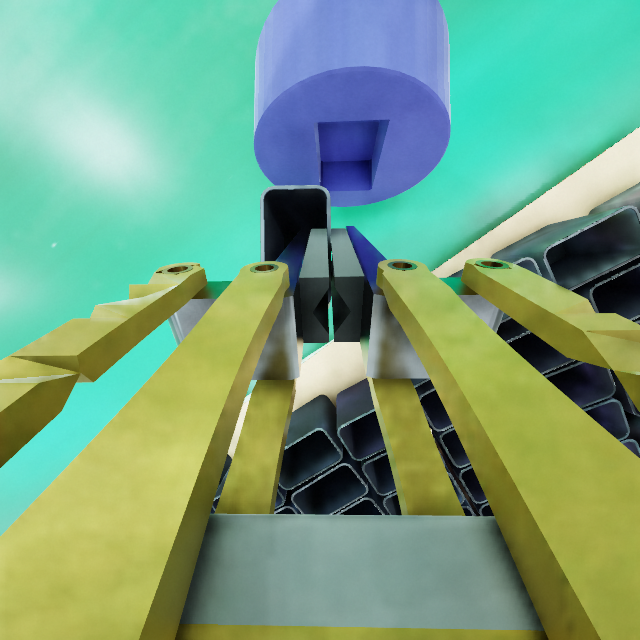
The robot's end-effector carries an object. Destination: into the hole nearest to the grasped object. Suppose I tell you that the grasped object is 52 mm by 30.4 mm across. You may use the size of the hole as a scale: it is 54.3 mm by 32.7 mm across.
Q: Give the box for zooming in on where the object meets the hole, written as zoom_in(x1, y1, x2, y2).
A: zoom_in(130, 0, 480, 350)
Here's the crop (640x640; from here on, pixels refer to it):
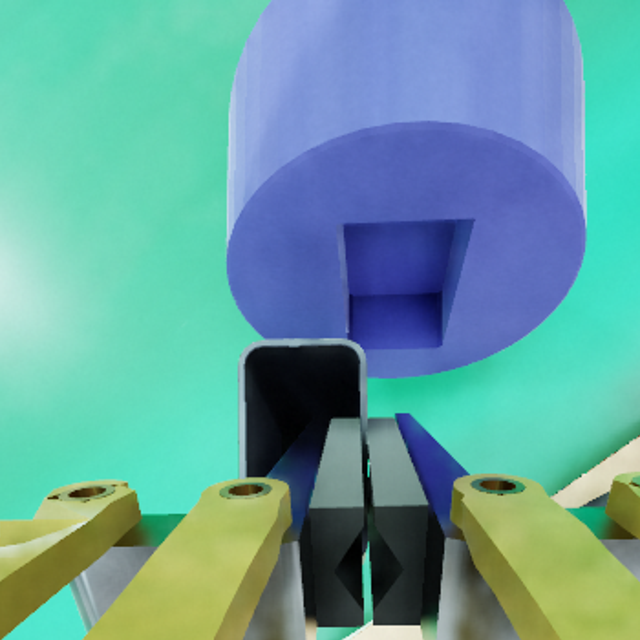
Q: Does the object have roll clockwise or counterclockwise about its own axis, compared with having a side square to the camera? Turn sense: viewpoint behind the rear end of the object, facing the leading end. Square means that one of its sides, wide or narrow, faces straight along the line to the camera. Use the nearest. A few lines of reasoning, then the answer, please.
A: Across its leading end, its midline runs from [267, 388] to [357, 386]
Square to the camera, that would run from [267, 386] to [357, 388]
So it's rolled about 5° counterclockwise
Answer: counterclockwise
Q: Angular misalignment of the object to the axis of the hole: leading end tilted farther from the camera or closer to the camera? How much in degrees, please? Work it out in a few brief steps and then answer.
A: Leading end at [312, 387]
10 mm back along its center line: [313, 421]
If it were straight, that would be at [312, 421]
The difference has a component of 0.4 px farther from the camera
At about 1.41 px/mm, that's 0.4 / 1.41 = 0.3 mm
Its rear end leans asin(0.3 / 10) = 2° that way, so its leading end points closer to the camera
Answer: closer, 2 degrees
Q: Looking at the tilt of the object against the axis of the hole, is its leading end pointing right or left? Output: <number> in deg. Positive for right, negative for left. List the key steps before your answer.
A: Leading end at [312, 387]
10 mm back along its center line: [313, 421]
If it were straight, that would be at [312, 421]
The difference has a component of 0.6 px right
At about 3.45 px/mm, that's 0.6 / 3.45 = 0.2 mm
Its rear end leans asin(0.2 / 10) = 1° that way, so its leading end points left
Answer: -1
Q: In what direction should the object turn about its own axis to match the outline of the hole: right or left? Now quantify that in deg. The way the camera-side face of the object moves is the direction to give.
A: left, 2 degrees
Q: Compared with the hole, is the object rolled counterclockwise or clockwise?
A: clockwise
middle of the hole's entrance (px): [398, 297]
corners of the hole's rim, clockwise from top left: [335, 224], [475, 218], [441, 348], [348, 350]
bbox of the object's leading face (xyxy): [246, 336, 357, 421]
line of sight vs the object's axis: 66 degrees
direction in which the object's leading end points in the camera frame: [-0.01, -1.00, 0.02]
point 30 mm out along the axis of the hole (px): [398, 398]
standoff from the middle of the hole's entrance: 27.1 mm
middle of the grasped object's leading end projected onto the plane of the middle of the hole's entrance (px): [313, 296]
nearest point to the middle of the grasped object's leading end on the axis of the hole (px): [398, 388]
